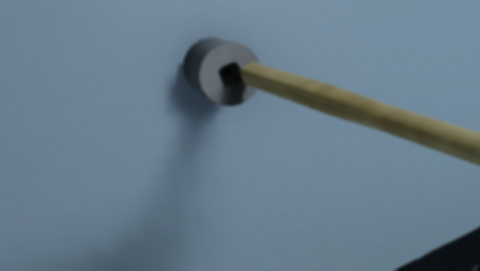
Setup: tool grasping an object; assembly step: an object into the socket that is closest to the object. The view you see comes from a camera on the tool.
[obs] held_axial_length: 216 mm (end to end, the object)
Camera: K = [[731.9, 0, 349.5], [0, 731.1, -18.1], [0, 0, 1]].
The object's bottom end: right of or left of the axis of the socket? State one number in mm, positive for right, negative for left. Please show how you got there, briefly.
Leading end at (249, 73), socket at (230, 74)
Gap along the axis ≈ 12.3 mm
Pushed straight in, it lands at (241, 69)
Its miss has a component of 10.4 px right
Scale that way ≈ 2.66 px/mm
Offset = 10.4 / 2.66 = 3.9 mm
Answer: 3.9

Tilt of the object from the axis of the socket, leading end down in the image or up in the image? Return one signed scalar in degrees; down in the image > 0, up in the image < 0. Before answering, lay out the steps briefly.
Leading end at (249, 73)
50 mm back along its center line: (306, 92)
If it were straight, that would be at (291, 90)
The difference has a component of 2.6 px down in the image
At about 3.4 px/mm, that's 2.6 / 3.4 = 0.8 mm
Its tail end leans asin(0.8 / 50) = 1° that way, so its leading end points up in the image
Answer: -1

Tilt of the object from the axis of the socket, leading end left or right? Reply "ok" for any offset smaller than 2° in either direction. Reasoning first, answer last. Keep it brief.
Leading end at (249, 73)
50 mm back along its center line: (306, 92)
If it were straight, that would be at (291, 90)
The difference has a component of 15.5 px right
At about 3.25 px/mm, that's 15.5 / 3.25 = 4.8 mm
Its tail end leans asin(4.8 / 50) = 6° that way, so its leading end points left
Answer: Left
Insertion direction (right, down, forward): [-0.37, 0.01, 0.93]
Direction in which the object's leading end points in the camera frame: [-0.46, 0.00, 0.89]
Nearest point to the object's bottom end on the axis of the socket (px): (238, 78)
